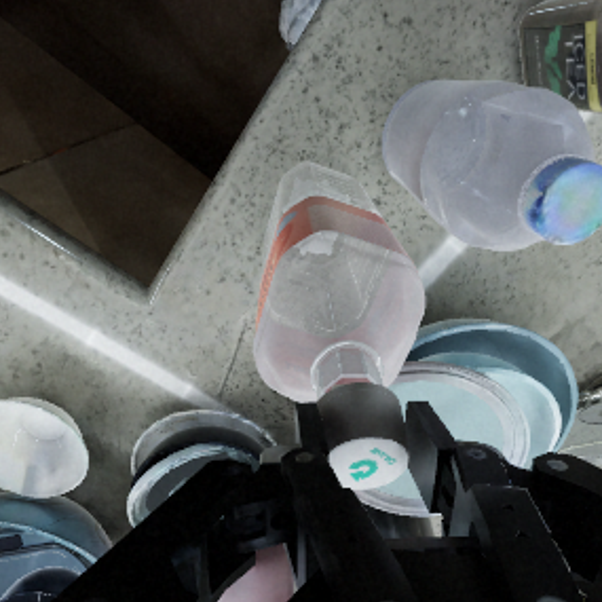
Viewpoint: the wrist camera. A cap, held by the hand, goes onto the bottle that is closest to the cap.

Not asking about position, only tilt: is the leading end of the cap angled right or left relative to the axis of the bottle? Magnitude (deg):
2° right
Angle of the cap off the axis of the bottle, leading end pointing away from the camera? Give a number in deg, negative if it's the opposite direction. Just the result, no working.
-13
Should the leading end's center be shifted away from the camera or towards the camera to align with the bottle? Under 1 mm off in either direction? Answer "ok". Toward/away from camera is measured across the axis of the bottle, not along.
away
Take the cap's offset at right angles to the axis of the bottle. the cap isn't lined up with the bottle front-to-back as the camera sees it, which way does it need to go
back, away from the camera
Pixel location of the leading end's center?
(355, 414)
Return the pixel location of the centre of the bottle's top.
(351, 402)
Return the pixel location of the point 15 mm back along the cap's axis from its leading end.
(360, 446)
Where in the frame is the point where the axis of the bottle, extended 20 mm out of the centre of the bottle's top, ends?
(357, 431)
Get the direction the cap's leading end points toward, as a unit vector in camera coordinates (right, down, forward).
[-0.04, -0.75, 0.66]
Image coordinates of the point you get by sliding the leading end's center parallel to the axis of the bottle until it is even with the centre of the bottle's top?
(349, 385)
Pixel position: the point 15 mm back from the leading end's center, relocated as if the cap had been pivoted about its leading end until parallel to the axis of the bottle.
(360, 439)
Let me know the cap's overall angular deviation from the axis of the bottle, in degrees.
13
